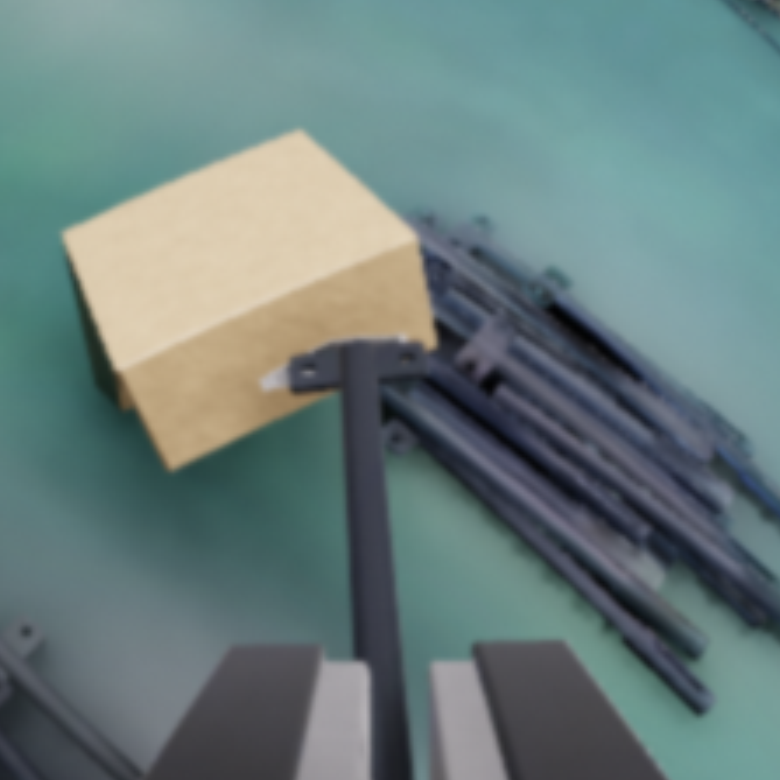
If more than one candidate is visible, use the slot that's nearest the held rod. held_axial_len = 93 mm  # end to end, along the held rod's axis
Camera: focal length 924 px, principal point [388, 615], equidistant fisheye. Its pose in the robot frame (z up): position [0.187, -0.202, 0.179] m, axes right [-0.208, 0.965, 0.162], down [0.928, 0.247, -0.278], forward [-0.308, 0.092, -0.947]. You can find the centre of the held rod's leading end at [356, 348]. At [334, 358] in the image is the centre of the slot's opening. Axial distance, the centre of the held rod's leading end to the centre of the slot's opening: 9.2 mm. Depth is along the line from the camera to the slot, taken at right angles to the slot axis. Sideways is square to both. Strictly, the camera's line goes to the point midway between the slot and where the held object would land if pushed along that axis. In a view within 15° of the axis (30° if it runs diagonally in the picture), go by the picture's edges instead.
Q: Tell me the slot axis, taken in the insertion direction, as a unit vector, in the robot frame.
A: [-0.74, -0.53, -0.41]

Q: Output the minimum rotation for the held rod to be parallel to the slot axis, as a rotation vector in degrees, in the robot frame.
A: [-7, -5, 19]

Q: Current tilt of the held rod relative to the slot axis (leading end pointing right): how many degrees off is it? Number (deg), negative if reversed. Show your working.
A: Leading end at [356, 348]
50 mm back along its center line: [378, 653]
If it were straight, that would be at [556, 614]
The difference has a component of 164.3 px left
At about 10.19 px/mm, that's 164.3 / 10.19 = 16.1 mm
Its tail end leans asin(16.1 / 50) = 19° that way, so its leading end points right
So: 19

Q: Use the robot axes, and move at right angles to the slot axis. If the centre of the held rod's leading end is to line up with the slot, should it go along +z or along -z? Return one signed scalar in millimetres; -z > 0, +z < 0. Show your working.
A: Move right ≈ -3.2 mm, along [-0.67, 0.62, 0.42]
Move to the far side ≈ 7.1 mm, along [0.03, 0.58, -0.81]
z: -3.2 × 0.42 + 7.1 × -0.81 = -7.1 mm
So: 7.1

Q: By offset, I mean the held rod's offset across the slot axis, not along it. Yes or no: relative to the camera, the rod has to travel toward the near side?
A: No

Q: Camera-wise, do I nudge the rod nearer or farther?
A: farther
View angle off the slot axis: 41 deg
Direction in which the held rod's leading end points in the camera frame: [-0.07, -0.78, 0.62]
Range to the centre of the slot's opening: 13.7 cm
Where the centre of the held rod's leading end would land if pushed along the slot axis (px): [329, 315]
